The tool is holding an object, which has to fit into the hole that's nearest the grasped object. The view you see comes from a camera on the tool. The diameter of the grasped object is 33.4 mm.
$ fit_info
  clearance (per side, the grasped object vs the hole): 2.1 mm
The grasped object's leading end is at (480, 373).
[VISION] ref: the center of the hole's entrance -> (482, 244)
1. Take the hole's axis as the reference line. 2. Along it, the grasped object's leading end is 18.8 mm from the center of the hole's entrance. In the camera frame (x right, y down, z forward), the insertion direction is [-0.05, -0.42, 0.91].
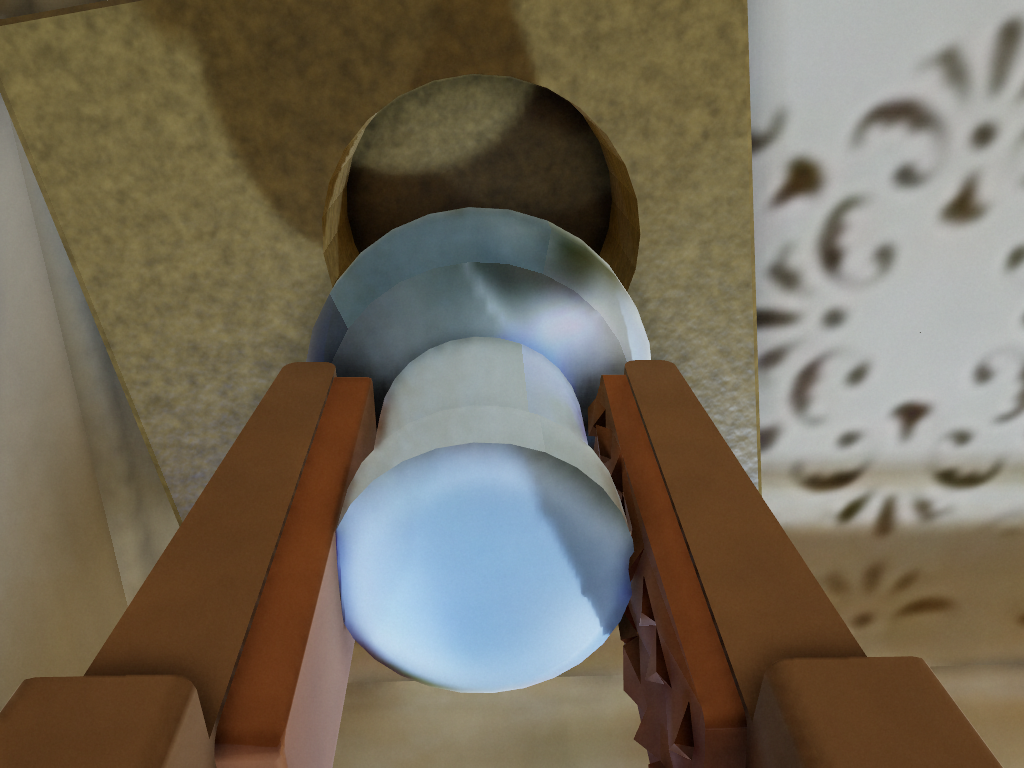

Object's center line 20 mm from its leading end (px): (481, 473)
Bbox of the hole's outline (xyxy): [323, 74, 639, 387]
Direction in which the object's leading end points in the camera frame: [-0.04, -0.41, 0.91]
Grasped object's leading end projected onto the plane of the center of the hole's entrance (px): (478, 311)
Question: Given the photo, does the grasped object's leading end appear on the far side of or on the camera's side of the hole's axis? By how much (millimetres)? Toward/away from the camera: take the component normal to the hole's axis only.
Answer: 8.4 mm to the far side
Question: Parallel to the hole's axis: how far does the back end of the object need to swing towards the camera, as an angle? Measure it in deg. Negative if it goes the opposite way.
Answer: -0.9
